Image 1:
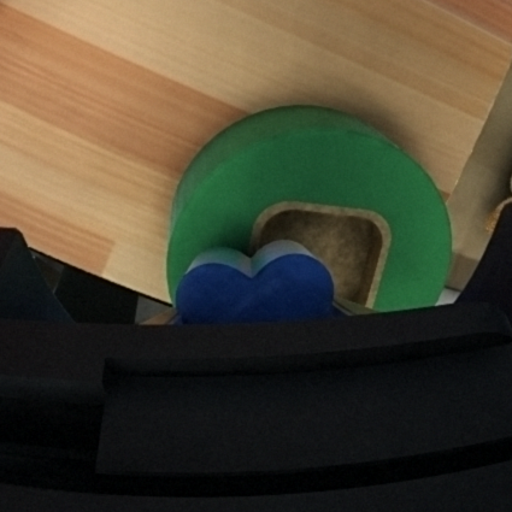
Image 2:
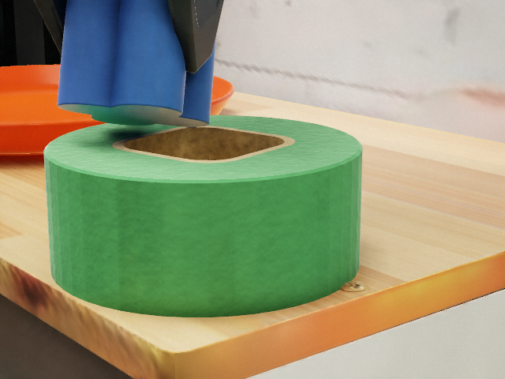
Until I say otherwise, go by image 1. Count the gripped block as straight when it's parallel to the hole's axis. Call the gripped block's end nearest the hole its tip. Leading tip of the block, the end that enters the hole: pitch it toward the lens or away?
Toward the lens
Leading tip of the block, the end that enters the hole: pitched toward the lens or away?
Away
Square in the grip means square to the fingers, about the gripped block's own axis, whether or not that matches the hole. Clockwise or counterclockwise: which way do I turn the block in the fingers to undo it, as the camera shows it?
clockwise
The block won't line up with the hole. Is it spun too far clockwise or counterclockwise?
It's spun 15.7° too far counterclockwise.
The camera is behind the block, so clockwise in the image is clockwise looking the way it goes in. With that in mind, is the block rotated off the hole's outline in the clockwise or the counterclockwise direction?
It's rotated off in the counterclockwise direction.
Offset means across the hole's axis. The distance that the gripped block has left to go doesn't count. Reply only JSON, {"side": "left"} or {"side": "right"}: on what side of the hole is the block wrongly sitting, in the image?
{"side": "left"}
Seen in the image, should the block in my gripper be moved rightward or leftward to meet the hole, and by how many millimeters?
Rightward, 19.8 mm
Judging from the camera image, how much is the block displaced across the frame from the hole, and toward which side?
19.8 mm toward the left
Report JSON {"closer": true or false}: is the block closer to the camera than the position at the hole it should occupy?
{"closer": false}
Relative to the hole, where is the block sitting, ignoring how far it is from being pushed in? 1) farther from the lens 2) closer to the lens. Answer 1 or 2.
1
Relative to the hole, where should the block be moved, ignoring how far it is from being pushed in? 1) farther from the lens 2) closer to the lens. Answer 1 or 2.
2
